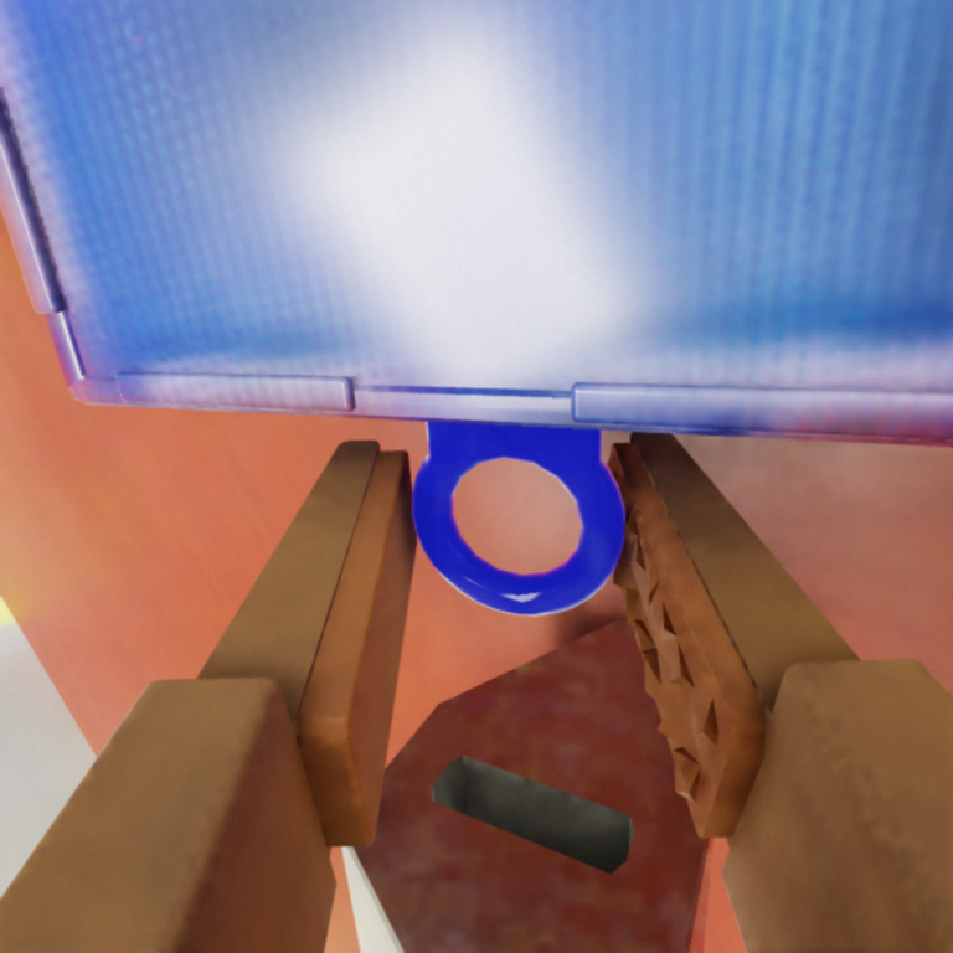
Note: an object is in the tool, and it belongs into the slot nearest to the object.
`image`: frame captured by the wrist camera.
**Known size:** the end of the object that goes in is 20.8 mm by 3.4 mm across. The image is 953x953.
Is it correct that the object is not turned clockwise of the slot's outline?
Yes
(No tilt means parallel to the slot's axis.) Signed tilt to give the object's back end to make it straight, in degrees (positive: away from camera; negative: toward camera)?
+3°
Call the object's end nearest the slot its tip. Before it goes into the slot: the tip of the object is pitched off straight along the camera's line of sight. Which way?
Away from the lens
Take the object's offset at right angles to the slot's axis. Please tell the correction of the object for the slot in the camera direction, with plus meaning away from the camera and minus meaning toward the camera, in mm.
+4 mm
